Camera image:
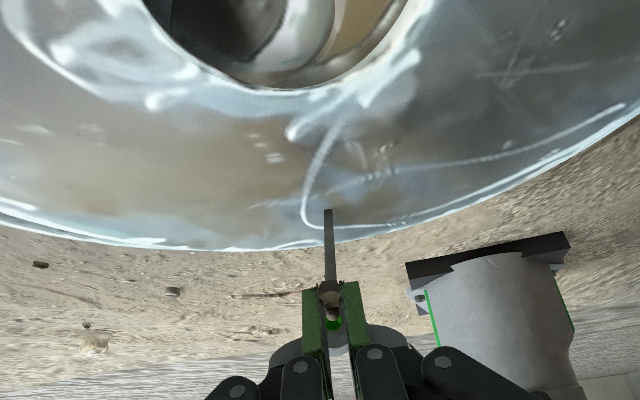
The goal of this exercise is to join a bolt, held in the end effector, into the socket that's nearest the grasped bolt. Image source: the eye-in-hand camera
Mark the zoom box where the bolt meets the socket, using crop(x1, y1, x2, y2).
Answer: crop(280, 250, 380, 350)
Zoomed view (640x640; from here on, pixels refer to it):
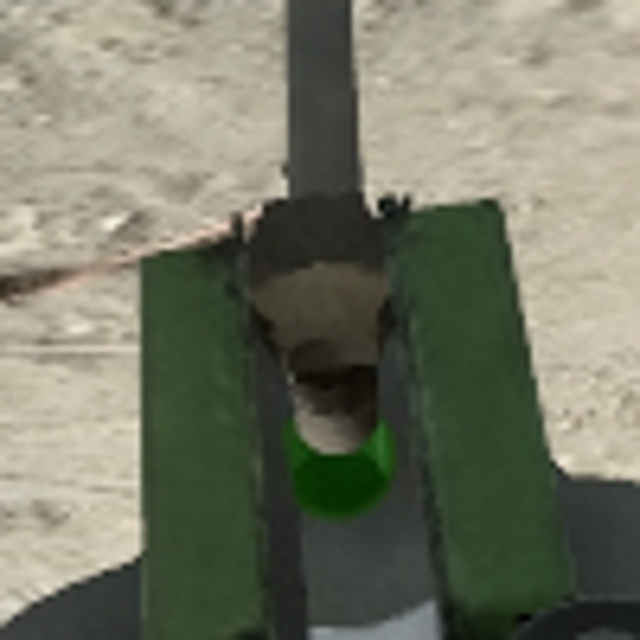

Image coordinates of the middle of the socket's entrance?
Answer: (336, 458)

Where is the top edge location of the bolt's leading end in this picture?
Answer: (337, 374)

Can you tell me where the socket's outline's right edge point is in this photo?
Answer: (390, 457)

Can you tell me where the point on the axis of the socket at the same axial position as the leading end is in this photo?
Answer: (330, 383)

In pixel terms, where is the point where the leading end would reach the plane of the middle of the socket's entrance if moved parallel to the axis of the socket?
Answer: (342, 487)

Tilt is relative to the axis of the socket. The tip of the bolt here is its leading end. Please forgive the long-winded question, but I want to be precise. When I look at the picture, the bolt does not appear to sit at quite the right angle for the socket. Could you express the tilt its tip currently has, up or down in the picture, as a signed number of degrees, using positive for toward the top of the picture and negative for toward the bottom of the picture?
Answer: -8.2°

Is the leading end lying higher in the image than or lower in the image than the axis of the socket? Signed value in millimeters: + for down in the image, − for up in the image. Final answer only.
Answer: +2.3
